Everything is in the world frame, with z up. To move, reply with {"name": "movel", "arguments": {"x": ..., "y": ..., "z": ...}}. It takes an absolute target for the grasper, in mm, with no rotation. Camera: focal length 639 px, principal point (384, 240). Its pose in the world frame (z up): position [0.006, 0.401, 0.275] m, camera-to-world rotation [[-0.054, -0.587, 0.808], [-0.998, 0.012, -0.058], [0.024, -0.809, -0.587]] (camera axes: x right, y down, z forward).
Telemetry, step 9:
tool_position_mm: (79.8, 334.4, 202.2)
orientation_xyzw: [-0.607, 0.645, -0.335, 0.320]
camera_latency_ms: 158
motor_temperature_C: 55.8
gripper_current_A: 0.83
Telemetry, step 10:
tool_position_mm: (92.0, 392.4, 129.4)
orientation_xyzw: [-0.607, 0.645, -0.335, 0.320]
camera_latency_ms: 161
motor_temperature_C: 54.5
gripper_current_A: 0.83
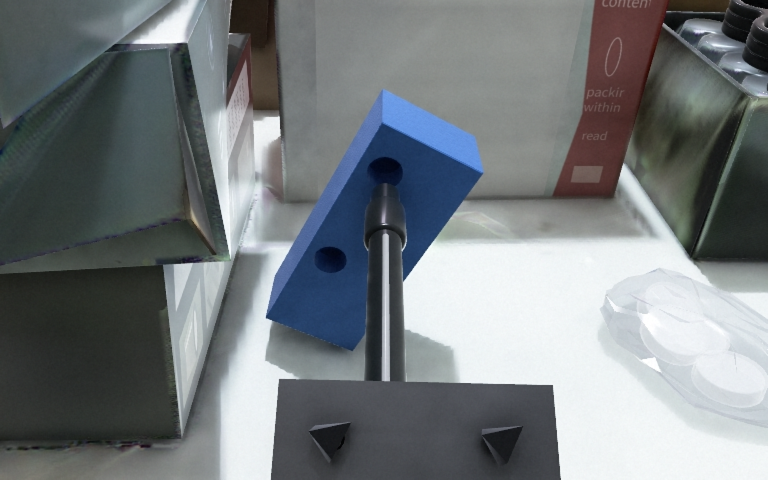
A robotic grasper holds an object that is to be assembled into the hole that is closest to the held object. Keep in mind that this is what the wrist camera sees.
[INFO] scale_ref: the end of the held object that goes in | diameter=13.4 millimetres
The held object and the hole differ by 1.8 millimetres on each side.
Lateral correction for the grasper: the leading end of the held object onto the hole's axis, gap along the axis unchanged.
{"name": "movel", "arguments": {"x": 92.0, "y": 392.7, "z": 135.8}}
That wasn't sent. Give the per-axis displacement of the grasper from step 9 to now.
(12.2, 58.0, -72.8)
